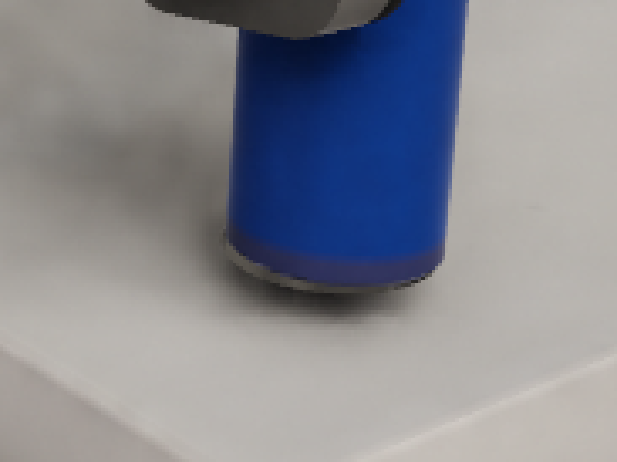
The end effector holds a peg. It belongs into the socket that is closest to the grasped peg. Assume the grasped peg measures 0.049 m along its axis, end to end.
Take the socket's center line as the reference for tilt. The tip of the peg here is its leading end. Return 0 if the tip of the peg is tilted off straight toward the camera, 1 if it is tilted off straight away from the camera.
0

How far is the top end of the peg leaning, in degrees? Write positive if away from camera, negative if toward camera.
+3°

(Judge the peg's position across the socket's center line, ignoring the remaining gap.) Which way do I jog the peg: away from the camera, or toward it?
away
